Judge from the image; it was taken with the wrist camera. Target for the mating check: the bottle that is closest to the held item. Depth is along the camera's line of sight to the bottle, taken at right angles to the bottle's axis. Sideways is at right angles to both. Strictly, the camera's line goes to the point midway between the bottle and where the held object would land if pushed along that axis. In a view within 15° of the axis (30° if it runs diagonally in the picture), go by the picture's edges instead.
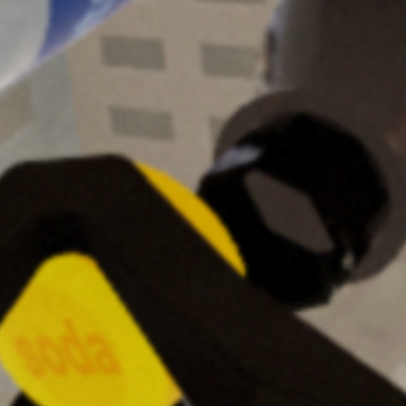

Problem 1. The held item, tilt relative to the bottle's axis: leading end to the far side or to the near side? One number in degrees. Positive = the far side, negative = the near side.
-10

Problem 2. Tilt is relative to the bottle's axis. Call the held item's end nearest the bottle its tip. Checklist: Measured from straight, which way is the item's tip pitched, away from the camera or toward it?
The tip is pitched 10° toward the camera.

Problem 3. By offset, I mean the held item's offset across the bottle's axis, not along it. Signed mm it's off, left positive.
9.0 mm

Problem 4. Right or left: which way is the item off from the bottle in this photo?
It's off to the left.
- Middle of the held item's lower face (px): [153, 254]
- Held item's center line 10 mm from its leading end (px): [106, 302]
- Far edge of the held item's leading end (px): [109, 303]
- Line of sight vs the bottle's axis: 39°
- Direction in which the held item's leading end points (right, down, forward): [0.55, -0.44, 0.71]
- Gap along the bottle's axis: 14.1 mm
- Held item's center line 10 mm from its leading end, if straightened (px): [112, 295]
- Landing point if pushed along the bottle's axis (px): [203, 204]
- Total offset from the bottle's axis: 9.4 mm
